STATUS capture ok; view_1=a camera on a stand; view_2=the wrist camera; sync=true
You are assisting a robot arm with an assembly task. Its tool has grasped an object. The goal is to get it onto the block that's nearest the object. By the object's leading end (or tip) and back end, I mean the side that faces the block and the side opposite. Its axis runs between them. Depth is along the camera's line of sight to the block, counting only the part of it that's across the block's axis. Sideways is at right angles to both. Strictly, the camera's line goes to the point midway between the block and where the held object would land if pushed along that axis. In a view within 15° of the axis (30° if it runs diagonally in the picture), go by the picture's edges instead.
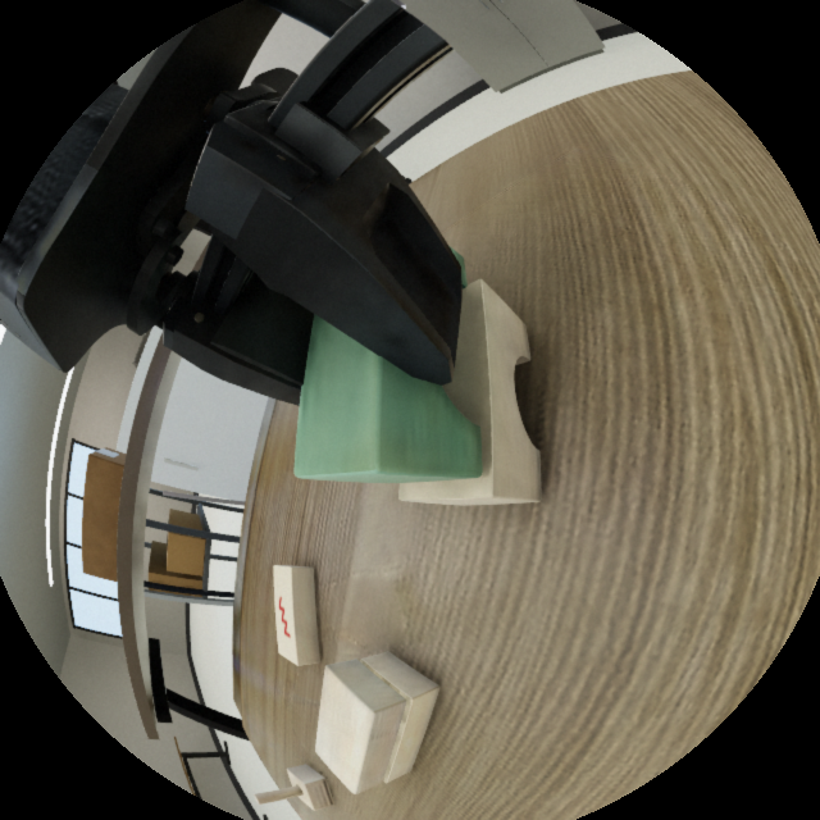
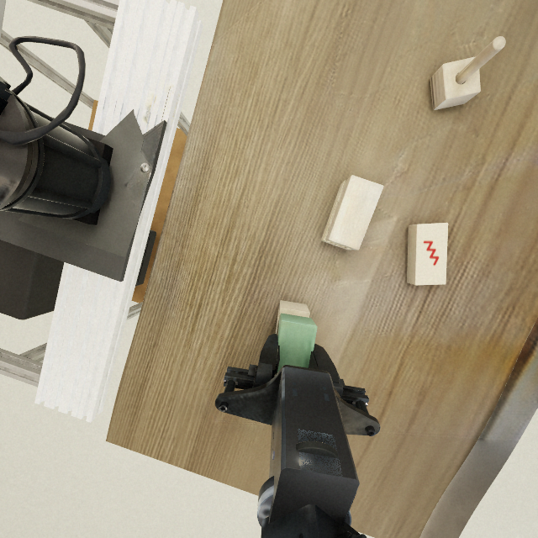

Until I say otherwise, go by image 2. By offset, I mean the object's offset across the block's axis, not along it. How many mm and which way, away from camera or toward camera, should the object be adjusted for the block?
4 mm toward the camera.
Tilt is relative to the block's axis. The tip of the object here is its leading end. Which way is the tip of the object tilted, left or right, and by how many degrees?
Left, 2 degrees
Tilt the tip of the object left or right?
Right
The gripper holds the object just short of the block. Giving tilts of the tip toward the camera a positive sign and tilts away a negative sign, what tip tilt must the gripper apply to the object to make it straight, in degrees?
+5°
